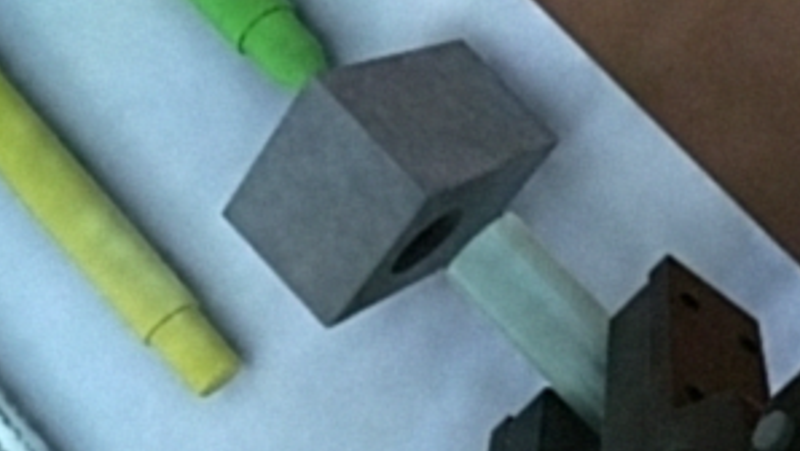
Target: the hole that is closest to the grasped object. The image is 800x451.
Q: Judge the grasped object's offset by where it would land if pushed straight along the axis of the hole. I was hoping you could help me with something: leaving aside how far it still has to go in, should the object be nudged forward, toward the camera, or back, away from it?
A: back
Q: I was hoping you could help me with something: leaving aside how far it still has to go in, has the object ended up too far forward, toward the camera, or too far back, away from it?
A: forward
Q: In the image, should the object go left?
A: Yes
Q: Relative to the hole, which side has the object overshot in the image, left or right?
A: Right
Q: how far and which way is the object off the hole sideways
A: 6.0 mm right
